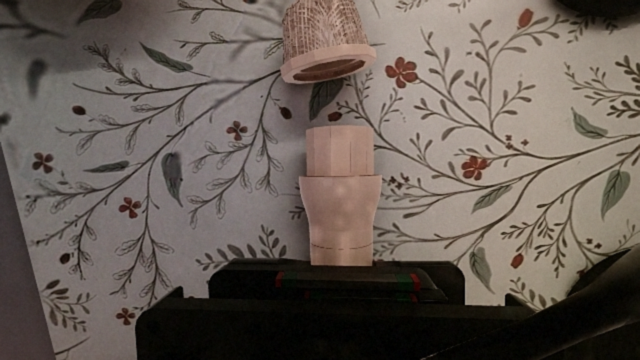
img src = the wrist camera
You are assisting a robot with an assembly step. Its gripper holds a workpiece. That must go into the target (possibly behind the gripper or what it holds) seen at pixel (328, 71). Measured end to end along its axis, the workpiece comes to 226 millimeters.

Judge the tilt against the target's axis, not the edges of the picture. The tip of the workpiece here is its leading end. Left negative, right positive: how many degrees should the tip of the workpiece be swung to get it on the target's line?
-9°
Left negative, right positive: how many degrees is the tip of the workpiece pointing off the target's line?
9°
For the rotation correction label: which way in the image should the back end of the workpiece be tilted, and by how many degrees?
Right, 9°
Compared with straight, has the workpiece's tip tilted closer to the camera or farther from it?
Farther from the camera.
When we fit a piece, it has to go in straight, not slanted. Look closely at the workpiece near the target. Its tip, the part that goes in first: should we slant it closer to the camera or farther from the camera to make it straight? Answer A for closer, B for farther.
A
